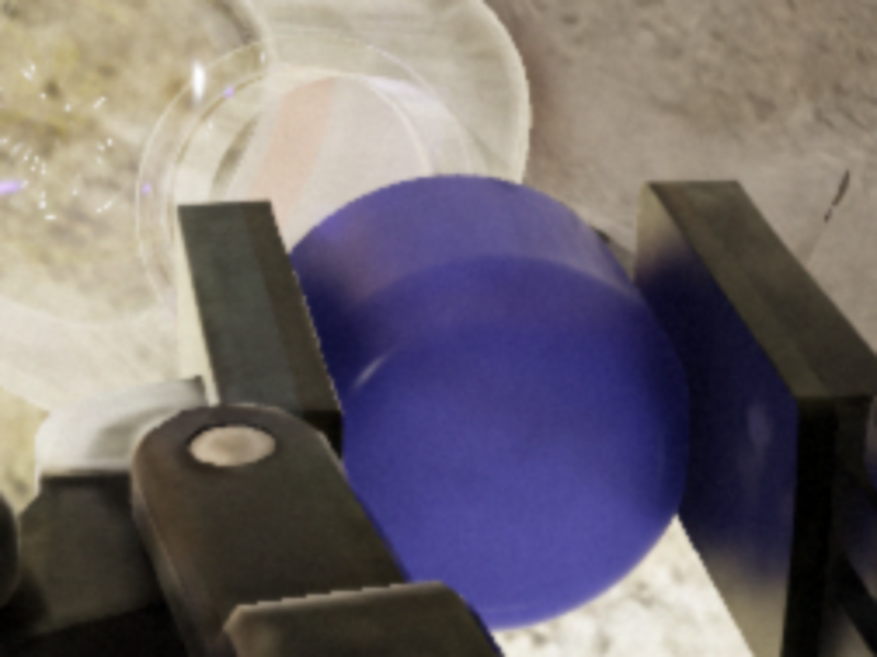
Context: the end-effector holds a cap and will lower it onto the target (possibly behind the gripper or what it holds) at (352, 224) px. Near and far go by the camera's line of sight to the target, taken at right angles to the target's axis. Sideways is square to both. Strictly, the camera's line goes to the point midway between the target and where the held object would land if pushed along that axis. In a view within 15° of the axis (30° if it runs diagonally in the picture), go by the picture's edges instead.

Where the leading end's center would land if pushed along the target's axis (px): (402, 333)
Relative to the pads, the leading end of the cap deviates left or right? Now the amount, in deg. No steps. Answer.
1 degree left
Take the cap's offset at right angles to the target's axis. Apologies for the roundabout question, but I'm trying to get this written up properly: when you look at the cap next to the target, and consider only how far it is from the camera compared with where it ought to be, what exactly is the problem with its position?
It's too far from the camera
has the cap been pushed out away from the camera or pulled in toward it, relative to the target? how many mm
pushed out away from the camera, 8.1 mm
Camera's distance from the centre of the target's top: 18.0 cm
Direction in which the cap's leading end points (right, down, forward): [-0.01, -0.34, 0.94]
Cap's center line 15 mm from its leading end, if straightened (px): (507, 388)
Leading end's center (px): (440, 353)
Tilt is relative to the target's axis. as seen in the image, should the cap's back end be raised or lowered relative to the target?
it should be raised.
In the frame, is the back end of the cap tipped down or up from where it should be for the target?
down
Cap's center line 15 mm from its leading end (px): (482, 441)
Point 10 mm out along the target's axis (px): (388, 238)
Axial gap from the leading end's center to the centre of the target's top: 9.9 mm
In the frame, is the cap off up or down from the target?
down
